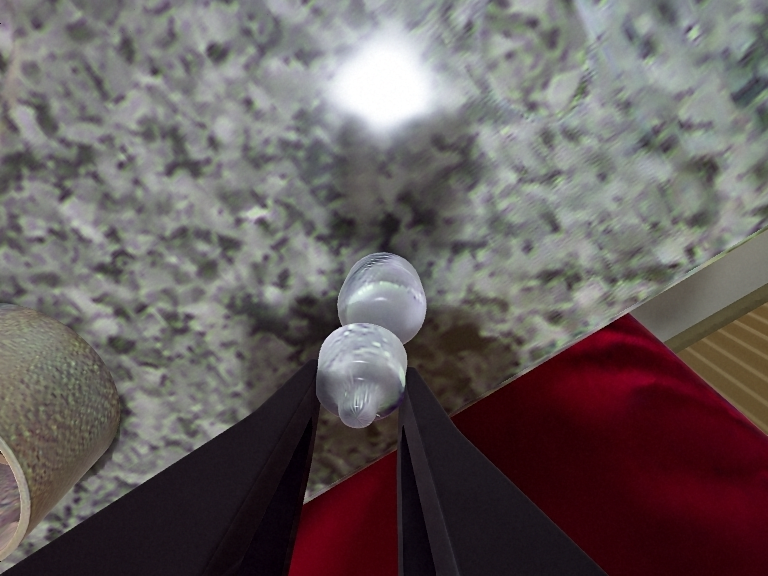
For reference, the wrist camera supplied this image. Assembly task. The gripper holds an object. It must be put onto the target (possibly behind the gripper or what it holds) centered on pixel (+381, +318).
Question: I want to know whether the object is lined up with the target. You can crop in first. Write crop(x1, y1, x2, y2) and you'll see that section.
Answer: crop(260, 270, 460, 470)
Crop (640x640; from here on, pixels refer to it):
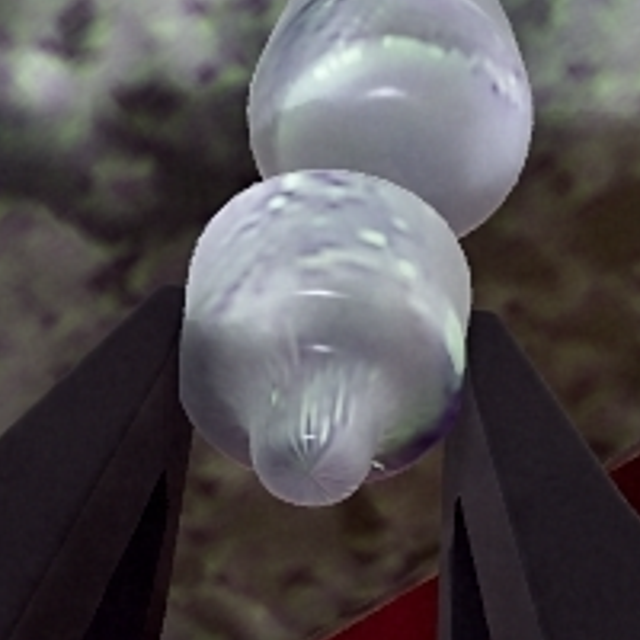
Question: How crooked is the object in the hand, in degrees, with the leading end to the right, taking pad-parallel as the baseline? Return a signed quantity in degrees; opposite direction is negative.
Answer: 0
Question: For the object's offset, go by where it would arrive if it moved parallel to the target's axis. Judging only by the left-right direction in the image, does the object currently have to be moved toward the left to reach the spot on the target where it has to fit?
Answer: No
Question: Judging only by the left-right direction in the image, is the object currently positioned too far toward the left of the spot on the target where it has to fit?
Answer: Yes
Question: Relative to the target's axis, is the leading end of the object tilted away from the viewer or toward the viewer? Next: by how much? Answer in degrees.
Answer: 13° toward
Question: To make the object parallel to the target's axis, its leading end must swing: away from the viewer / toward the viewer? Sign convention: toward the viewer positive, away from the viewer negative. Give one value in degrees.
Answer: -13
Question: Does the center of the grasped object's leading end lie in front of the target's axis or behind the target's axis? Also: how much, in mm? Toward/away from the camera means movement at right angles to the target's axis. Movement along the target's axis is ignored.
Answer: 2 mm behind
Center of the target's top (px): [387, 154]
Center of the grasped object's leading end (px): [331, 275]
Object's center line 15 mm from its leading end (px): [316, 410]
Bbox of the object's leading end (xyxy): [194, 163, 470, 377]
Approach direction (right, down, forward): [0.02, -0.32, 0.95]
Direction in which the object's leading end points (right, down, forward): [0.04, -0.53, 0.85]
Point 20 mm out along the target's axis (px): [381, 245]
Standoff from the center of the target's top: 23 mm
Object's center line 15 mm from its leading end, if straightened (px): [318, 372]
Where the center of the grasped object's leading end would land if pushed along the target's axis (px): [346, 165]
